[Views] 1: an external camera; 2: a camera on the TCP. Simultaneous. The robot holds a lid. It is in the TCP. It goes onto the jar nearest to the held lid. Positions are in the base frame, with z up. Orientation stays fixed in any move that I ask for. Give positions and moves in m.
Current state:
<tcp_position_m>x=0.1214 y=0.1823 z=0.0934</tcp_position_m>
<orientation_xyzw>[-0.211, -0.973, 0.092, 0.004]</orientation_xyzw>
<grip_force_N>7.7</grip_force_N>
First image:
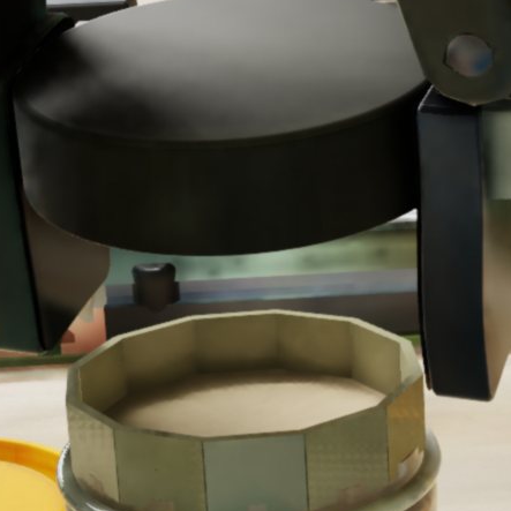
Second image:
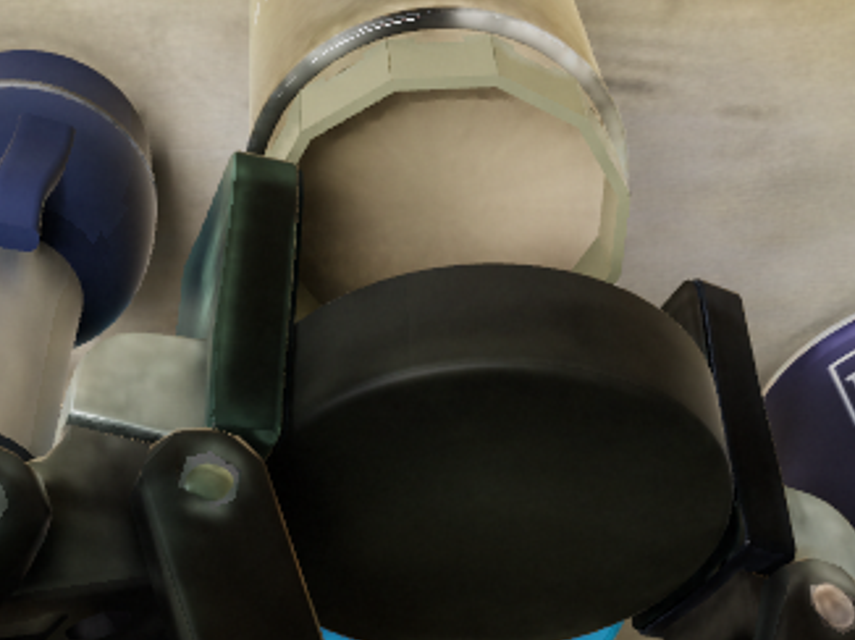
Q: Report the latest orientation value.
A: [-0.211, -0.973, 0.092, 0.004]
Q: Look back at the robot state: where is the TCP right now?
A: x=0.1214 y=0.1823 z=0.0934
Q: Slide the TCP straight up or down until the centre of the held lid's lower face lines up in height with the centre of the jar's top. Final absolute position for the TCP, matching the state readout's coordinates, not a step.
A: x=0.1214 y=0.1823 z=0.0662
